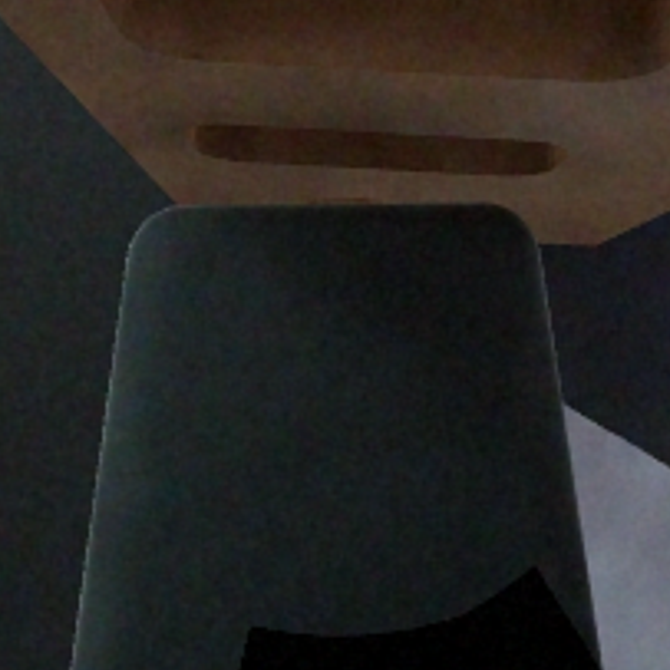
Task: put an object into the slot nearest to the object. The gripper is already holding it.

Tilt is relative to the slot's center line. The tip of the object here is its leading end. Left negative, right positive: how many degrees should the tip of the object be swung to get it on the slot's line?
4°
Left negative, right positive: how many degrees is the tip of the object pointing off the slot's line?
-4°
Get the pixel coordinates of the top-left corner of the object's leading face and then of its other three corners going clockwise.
(155, 197), (511, 193), (494, 242), (173, 246)
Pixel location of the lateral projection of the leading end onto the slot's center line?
(371, 227)
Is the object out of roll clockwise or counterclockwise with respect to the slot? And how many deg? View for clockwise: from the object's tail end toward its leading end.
counterclockwise, 1°
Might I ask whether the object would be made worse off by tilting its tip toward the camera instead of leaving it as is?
No
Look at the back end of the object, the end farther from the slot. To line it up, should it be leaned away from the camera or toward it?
Away
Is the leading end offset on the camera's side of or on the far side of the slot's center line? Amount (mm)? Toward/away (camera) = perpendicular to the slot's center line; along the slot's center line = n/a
Unclear from this view: somewhere between 13.0 mm to the camera's side and 1.0 mm to the camera's side. A closer look or another angle would help.
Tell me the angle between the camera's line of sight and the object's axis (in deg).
65°
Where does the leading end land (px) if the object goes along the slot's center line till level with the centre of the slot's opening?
(338, 143)
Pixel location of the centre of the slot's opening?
(374, 152)
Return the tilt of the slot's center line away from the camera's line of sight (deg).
77°
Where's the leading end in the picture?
(334, 221)
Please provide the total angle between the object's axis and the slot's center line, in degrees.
17°
